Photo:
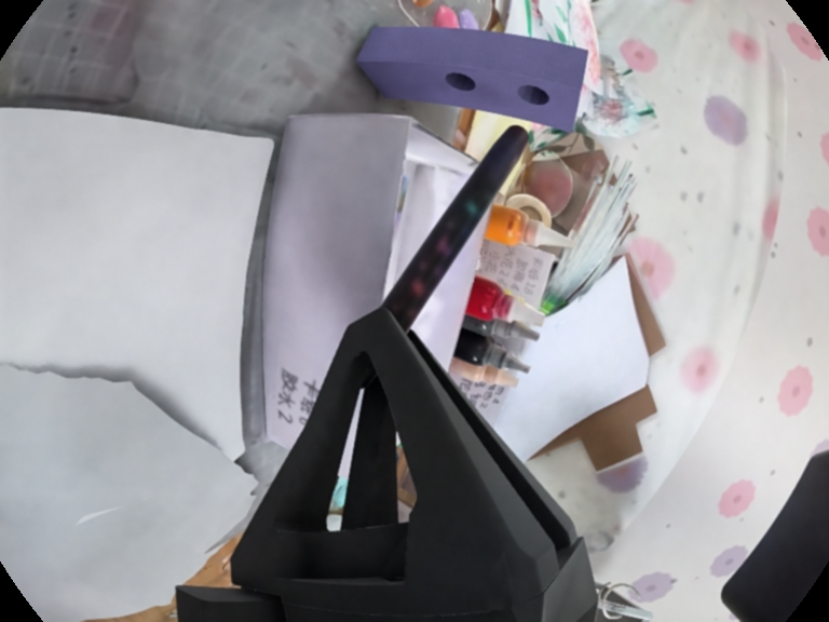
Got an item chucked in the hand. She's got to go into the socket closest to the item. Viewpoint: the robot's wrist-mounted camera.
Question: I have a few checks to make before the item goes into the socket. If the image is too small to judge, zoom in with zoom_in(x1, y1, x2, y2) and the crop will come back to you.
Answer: zoom_in(410, 40, 620, 250)
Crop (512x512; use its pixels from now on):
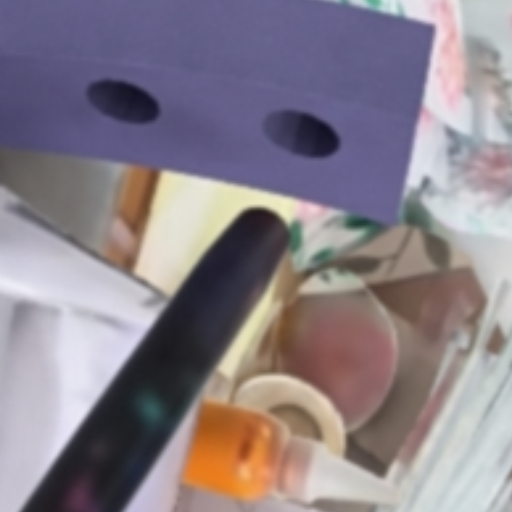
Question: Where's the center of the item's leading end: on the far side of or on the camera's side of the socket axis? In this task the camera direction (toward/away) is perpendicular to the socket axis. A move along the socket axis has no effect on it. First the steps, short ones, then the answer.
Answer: Leading end at (270,221), socket at (300,134)
Gap along the axis ≈ 21.7 mm
Pushed straight in, it lands at (299,121)
Its miss has a component of 12.0 px towards the camera
Scale that way ≈ 3.09 px/mm
Offset = 12.0 / 3.09 = 3.9 mm
Answer: camera's side
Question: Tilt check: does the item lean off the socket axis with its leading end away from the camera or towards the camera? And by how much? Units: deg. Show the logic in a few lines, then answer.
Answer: If it were straight, the item would be seen about 62° from end-on
It's seen about 48° from end-on
Its back end leans 62 - 48 = 14° towards the camera, so its leading end points away from the camera
Answer: 14 degrees away
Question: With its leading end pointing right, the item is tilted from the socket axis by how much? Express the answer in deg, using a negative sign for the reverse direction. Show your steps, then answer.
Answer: Leading end at (270,221)
50 mm back along its center line: (112,450)
If it were straight, that would be at (179,506)
The difference has a component of 76.6 px left
At about 7.04 px/mm, that's 76.6 / 7.04 = 10.9 mm
Its back end leans asin(10.9 / 50) = 13° that way, so its leading end points right
Answer: 13
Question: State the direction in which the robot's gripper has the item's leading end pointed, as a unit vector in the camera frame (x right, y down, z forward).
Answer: [0.55, -0.83, 0.10]
